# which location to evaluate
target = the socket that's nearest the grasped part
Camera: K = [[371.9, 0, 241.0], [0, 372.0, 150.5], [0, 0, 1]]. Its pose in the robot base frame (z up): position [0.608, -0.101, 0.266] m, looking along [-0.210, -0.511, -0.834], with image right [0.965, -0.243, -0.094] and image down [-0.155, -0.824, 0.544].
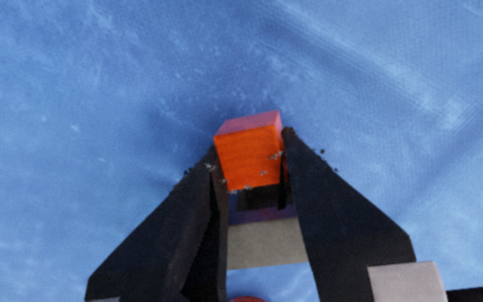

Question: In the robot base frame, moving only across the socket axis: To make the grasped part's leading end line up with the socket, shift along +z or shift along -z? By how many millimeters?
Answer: 6.9 mm -z
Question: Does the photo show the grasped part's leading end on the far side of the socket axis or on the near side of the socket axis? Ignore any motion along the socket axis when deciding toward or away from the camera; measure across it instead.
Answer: near side
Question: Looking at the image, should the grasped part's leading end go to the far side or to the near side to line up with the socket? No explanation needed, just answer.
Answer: far side
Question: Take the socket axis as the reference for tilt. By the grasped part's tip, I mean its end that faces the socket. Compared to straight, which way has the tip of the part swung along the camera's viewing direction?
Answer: Toward the camera
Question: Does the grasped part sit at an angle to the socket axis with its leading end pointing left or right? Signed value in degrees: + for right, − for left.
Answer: -2
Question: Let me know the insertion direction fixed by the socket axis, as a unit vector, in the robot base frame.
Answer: [0.02, -1.00, 0.00]
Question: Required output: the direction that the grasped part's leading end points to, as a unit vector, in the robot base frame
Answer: [0.02, -0.97, 0.23]
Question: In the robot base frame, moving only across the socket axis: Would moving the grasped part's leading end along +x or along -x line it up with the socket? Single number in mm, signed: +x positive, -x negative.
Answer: -1.2
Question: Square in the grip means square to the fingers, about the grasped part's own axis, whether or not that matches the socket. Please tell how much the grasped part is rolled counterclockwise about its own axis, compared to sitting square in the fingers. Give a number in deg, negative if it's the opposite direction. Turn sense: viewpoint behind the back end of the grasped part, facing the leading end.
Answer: -3
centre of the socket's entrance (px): (265, 189)
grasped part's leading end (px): (260, 175)
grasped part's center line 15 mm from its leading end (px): (252, 143)
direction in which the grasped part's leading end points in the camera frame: [0.24, 0.92, 0.30]
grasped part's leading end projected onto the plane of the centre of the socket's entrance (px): (267, 198)
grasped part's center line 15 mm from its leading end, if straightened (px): (252, 147)
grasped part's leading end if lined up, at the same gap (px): (258, 166)
